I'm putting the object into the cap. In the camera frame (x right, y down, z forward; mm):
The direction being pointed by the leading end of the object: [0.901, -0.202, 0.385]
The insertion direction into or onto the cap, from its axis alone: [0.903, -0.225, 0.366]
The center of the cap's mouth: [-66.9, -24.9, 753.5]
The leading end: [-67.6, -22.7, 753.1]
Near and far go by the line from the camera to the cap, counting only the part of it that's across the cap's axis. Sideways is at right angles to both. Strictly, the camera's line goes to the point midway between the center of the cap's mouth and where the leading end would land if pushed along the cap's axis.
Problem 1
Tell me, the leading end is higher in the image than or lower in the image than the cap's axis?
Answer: Lower

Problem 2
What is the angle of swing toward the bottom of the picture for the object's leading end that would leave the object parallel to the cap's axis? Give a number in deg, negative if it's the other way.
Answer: -1

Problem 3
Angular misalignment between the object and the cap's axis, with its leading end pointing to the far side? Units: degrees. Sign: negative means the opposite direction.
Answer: 1
